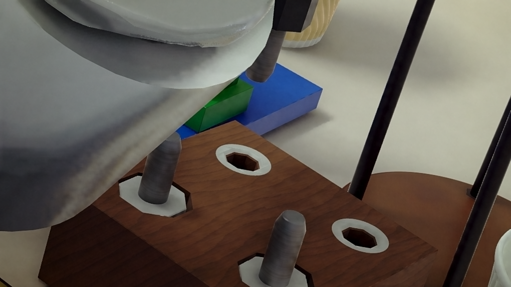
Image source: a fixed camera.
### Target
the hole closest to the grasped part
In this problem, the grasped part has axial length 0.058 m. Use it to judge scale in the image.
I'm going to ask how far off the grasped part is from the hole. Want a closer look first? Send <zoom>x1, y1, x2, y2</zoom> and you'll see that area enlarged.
<zoom>120, 0, 350, 230</zoom>
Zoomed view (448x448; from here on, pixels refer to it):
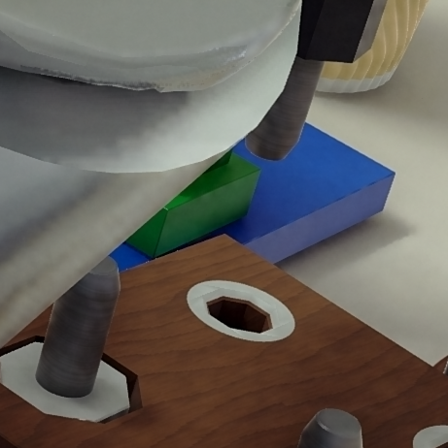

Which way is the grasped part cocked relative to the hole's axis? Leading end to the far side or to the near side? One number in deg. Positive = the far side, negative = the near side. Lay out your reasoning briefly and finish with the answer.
Leading end at (265, 151)
20 mm back along its center line: (297, 51)
If it were straight, that would be at (296, 52)
The difference has a component of 0.4 px to the far side
At about 2.34 px/mm, that's 0.4 / 2.34 = 0.2 mm
Its upper end leans asin(0.2 / 20) = 1° that way, so its leading end points to the near side
Final answer: -1

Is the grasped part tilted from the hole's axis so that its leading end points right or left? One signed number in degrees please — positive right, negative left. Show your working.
Leading end at (265, 151)
20 mm back along its center line: (297, 51)
If it were straight, that would be at (296, 52)
The difference has a component of 1.2 px right
At about 5.79 px/mm, that's 1.2 / 5.79 = 0.2 mm
Its upper end leans asin(0.2 / 20) = 1° that way, so its leading end points left
Final answer: -1

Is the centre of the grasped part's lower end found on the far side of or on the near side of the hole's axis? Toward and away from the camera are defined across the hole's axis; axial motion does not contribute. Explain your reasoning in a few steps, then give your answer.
Leading end at (265, 151), hole at (241, 310)
Gap along the axis ≈ 30.2 mm
Pushed straight in, it lands at (219, 295)
Its miss has a component of 8.1 px to the far side
Scale that way ≈ 2.63 px/mm
Offset = 8.1 / 2.63 = 3.1 mm
Final answer: Far side
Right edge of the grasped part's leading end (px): (287, 158)
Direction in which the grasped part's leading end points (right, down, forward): [-0.28, 0.84, 0.46]
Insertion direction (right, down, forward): [-0.27, 0.84, 0.46]
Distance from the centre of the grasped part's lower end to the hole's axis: 5.5 mm
